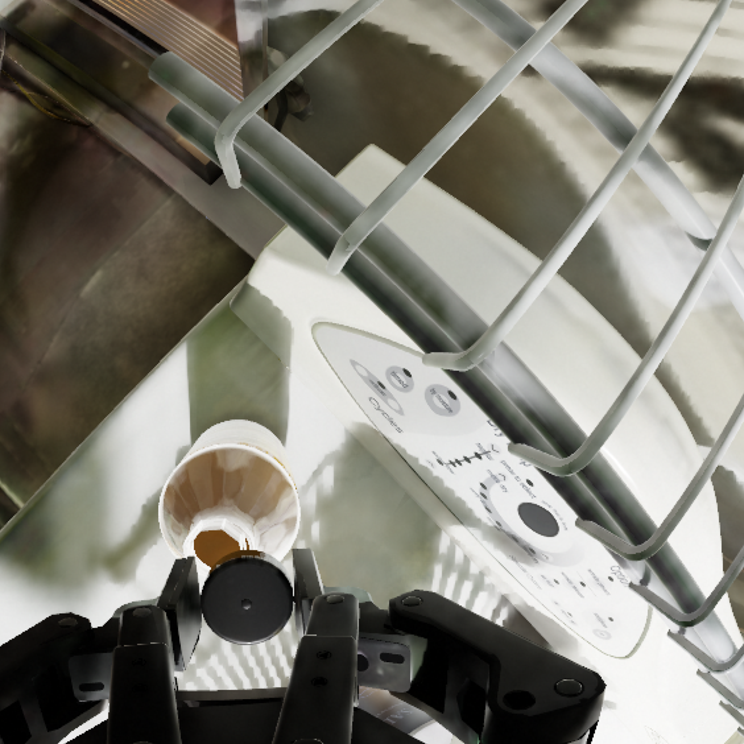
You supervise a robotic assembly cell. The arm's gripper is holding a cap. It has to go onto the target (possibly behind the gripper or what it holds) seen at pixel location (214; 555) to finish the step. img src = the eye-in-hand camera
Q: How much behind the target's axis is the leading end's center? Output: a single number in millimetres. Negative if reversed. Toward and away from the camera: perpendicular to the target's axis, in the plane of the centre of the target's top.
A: +1
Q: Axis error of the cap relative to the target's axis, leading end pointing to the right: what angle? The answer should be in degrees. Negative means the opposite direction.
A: +2.6
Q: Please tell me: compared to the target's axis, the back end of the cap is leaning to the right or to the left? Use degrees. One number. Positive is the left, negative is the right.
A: +2.6
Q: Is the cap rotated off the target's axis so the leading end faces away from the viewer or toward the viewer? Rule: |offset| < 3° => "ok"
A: away
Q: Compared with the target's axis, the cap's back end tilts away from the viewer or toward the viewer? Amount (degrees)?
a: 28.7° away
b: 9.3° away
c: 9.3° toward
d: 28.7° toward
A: c
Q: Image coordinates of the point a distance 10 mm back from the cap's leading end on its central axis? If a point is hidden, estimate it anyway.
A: (246, 601)
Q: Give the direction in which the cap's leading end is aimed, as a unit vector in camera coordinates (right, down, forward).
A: [0.05, 0.14, 0.99]
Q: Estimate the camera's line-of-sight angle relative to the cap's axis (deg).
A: 15.8°
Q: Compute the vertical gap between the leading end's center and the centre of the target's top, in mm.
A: 27 mm
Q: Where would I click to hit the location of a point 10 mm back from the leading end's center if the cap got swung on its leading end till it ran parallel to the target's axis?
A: (246, 605)
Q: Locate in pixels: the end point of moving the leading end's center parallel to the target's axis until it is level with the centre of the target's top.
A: (250, 562)
